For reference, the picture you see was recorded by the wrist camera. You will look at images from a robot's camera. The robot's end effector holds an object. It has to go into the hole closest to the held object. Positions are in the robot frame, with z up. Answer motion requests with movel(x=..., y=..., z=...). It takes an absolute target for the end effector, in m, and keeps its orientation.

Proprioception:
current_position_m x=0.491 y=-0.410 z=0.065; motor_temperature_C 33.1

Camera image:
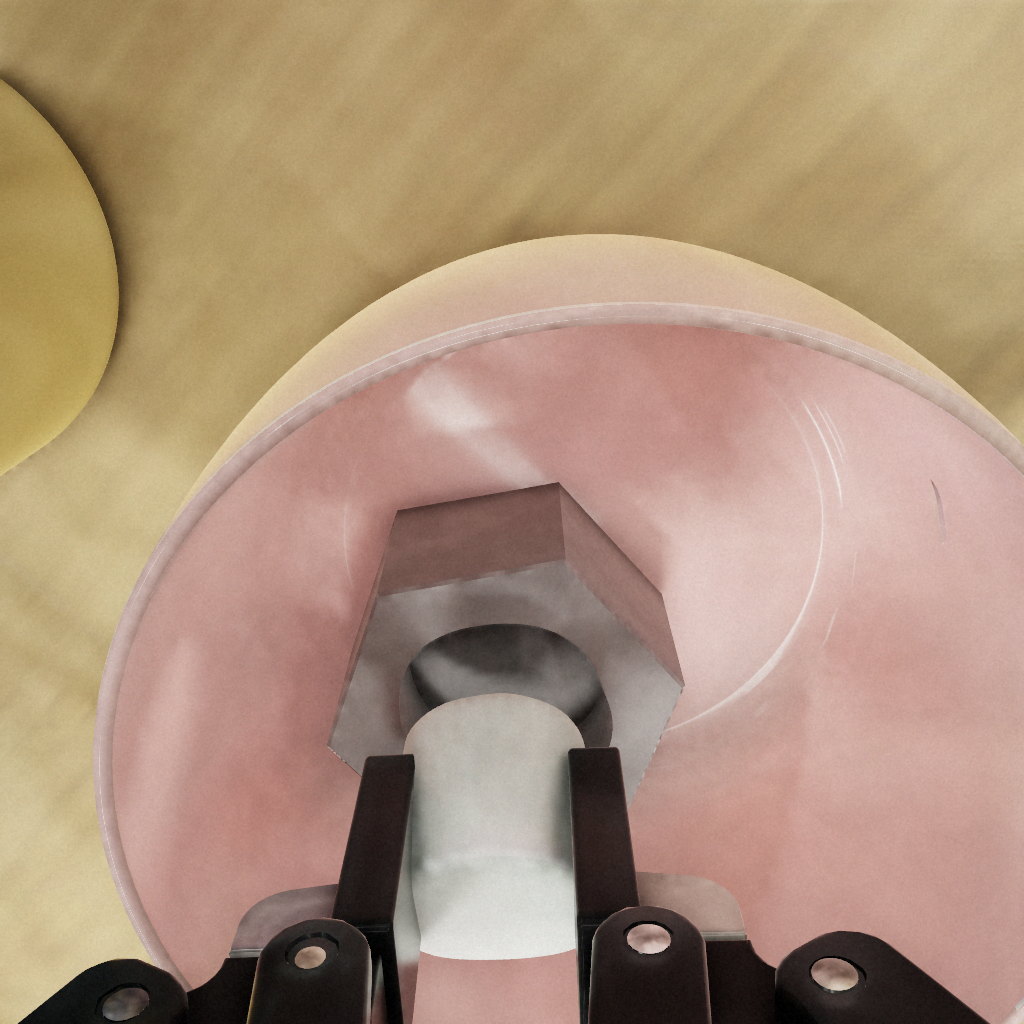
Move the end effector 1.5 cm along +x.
movel(x=0.506, y=-0.410, z=0.065)
